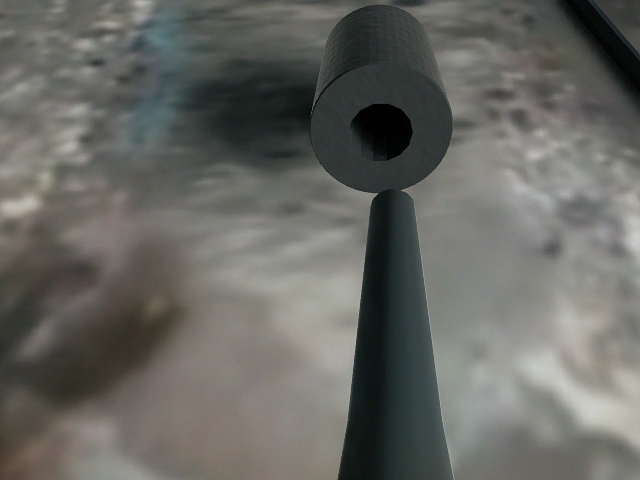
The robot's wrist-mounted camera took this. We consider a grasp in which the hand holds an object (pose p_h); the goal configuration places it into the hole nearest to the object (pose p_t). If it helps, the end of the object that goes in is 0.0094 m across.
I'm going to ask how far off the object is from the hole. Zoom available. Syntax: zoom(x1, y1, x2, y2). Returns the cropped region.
zoom(260, 30, 600, 370)
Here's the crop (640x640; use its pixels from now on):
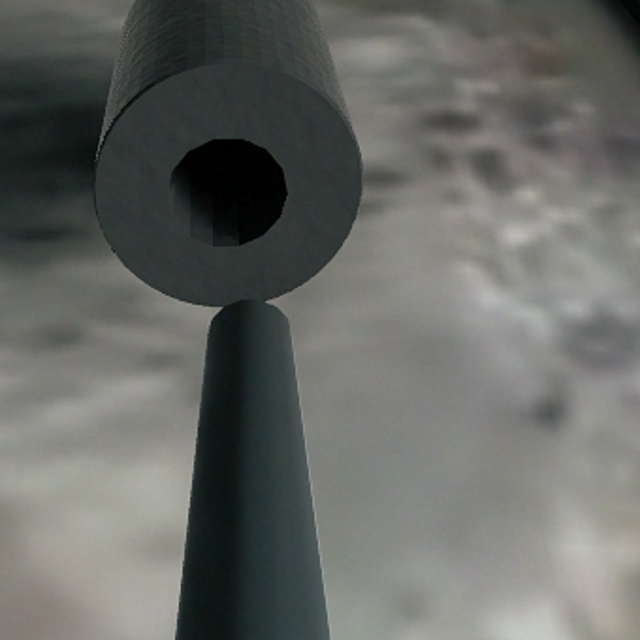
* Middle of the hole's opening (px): [226, 194]
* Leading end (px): [249, 333]
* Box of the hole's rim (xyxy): [166, 138, 287, 246]
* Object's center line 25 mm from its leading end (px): [252, 536]
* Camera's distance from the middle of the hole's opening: 12.2 cm
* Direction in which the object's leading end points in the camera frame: [0.09, -0.64, 0.76]
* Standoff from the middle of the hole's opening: 28 mm
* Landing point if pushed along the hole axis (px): [240, 197]
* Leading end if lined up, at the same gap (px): [232, 330]

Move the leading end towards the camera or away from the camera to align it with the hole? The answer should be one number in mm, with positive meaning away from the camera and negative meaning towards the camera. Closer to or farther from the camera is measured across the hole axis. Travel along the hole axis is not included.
0

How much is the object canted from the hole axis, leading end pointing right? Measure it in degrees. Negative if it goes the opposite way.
1.8

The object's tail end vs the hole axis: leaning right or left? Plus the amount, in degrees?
Left, 1.8°

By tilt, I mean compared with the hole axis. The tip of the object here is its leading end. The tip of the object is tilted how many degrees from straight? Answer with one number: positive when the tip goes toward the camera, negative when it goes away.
+3.5°
